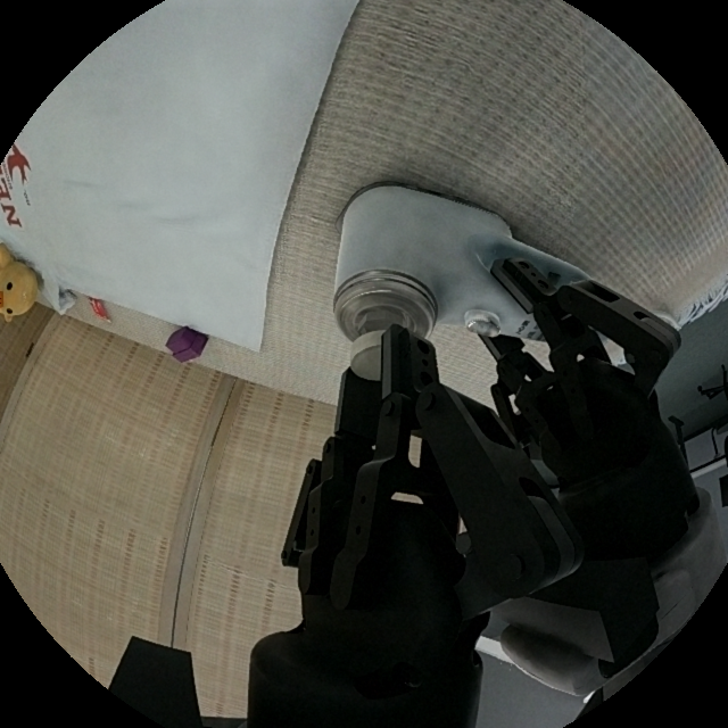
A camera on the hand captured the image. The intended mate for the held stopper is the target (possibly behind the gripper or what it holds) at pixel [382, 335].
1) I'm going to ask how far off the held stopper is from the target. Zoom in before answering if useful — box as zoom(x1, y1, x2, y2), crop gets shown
zoom(290, 290, 410, 410)
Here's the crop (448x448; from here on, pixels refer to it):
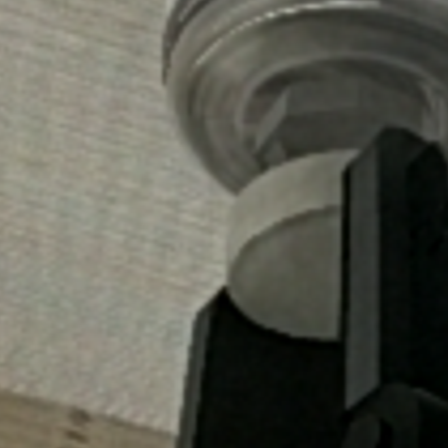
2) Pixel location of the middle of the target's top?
(346, 168)
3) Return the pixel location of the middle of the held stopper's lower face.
(338, 227)
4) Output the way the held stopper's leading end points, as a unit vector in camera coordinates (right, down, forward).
[-0.06, -0.82, 0.57]
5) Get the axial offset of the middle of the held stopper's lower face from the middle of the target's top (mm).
7.6
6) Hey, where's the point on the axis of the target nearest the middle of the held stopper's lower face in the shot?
(340, 214)
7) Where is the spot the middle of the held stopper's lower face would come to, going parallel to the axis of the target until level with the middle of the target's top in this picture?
(344, 181)
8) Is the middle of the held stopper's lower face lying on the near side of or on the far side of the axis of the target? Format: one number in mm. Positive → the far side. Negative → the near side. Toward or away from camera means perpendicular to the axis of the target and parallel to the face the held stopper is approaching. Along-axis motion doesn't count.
2.9
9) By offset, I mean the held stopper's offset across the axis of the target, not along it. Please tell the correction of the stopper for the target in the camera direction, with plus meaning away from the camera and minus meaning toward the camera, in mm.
-2.9 mm
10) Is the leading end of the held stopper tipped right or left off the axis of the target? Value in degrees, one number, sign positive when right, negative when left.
-11
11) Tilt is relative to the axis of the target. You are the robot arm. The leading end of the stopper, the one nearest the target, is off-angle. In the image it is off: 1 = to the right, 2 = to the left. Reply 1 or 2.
2
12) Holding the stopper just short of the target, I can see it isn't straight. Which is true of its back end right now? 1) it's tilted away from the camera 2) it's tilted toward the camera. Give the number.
2
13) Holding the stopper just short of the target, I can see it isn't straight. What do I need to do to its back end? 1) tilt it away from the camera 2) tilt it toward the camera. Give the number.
1
